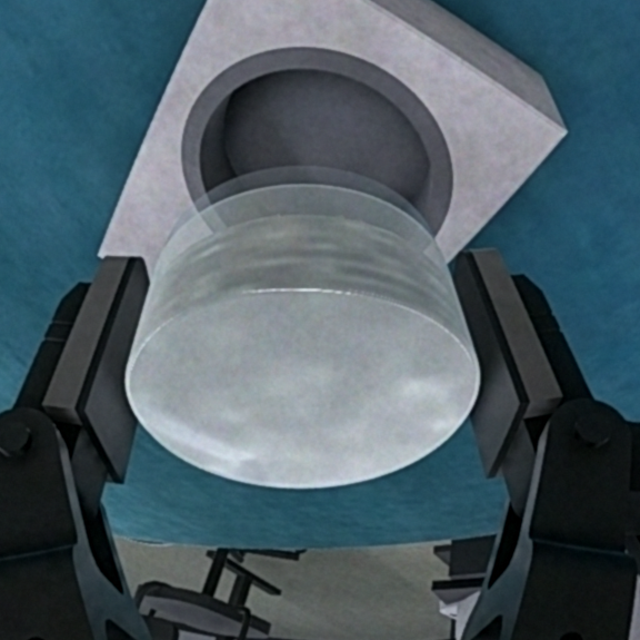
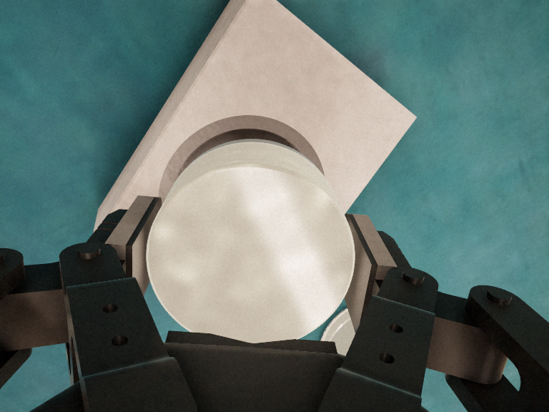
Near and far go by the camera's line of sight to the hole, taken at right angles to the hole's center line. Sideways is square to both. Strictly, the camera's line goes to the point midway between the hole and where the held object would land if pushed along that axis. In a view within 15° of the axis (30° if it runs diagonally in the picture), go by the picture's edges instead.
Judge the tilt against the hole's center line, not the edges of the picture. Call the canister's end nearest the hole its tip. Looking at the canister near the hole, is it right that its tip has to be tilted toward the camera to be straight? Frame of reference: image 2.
Yes
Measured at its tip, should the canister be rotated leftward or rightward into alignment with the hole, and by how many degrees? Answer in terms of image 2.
Leftward, 11°
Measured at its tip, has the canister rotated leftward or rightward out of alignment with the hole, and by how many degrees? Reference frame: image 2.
Rightward, 11°
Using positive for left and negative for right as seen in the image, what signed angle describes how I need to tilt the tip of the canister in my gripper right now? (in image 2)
11°
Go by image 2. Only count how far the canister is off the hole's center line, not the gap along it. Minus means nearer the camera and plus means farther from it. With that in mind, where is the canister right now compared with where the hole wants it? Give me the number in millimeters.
-6.2 mm
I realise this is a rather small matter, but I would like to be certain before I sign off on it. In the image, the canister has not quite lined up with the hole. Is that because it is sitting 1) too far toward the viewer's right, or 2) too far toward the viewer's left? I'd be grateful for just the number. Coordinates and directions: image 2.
2
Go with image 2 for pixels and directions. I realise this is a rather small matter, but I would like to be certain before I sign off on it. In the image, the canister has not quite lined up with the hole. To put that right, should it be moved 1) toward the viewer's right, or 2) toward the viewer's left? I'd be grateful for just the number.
1
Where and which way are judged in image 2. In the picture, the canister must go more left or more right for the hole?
More right
